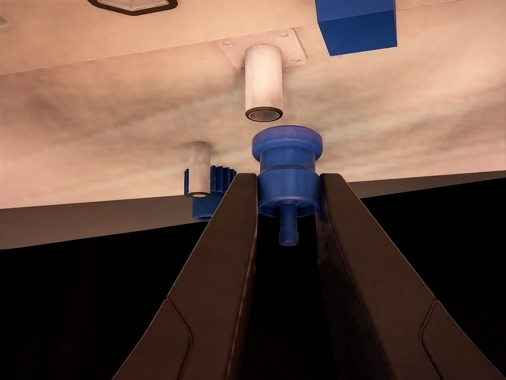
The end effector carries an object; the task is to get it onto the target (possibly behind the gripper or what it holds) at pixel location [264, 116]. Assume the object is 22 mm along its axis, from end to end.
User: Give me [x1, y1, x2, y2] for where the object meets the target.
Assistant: [160, 30, 400, 270]
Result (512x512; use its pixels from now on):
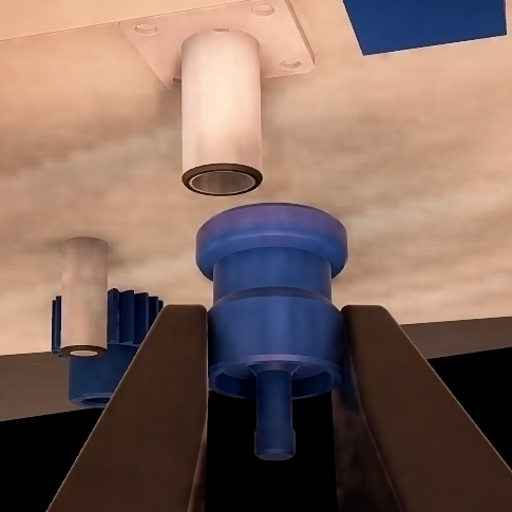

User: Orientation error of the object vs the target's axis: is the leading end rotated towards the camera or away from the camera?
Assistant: away
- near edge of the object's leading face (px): (272, 200)
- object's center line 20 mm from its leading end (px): (274, 437)
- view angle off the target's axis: 69.3°
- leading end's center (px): (271, 233)
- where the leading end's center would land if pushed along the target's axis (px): (269, 153)

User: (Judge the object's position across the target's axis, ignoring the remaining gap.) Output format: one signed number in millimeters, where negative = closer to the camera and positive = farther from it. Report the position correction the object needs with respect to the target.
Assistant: 7.7

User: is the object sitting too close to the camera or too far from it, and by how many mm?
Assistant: too close to the camera, 7.7 mm
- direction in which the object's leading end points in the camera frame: [0.00, -0.94, 0.33]
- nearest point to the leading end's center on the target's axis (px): (223, 258)

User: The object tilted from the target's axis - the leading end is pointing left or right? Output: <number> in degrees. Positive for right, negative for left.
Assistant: 0.4
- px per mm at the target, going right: 9.6
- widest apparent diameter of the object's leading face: 151 px
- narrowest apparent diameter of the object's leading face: 63 px
